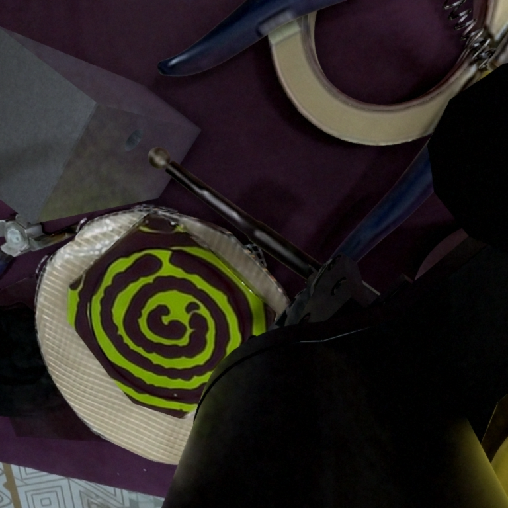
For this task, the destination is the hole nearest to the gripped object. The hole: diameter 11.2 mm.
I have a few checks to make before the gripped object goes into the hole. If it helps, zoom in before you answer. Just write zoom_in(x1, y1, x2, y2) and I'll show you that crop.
zoom_in(100, 90, 210, 200)
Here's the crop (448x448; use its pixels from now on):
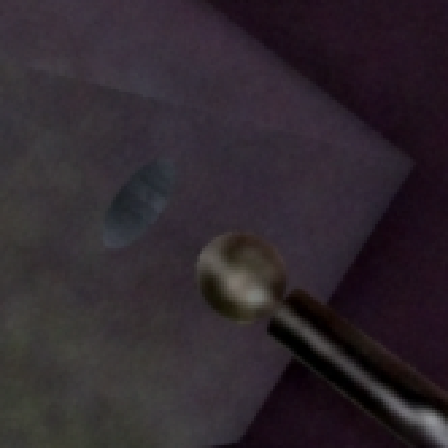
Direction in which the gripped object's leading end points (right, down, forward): [-0.80, -0.57, -0.19]
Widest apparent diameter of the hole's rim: 107 px
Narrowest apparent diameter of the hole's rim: 47 px
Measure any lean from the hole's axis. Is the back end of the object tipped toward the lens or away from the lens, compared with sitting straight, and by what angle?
Away from the lens, 12°
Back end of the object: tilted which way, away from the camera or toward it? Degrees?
Away from the camera, 12°
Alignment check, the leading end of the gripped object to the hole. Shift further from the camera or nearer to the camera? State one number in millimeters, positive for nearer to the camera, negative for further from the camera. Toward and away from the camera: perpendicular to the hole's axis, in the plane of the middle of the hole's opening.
2.9
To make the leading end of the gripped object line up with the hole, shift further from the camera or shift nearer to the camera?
Nearer
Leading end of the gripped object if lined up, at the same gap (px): (193, 246)
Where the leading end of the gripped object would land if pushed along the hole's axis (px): (150, 208)
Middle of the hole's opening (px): (139, 204)
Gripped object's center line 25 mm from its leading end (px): (398, 391)
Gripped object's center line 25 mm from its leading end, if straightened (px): (390, 392)
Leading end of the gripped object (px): (204, 249)
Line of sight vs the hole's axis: 66°
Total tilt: 12°
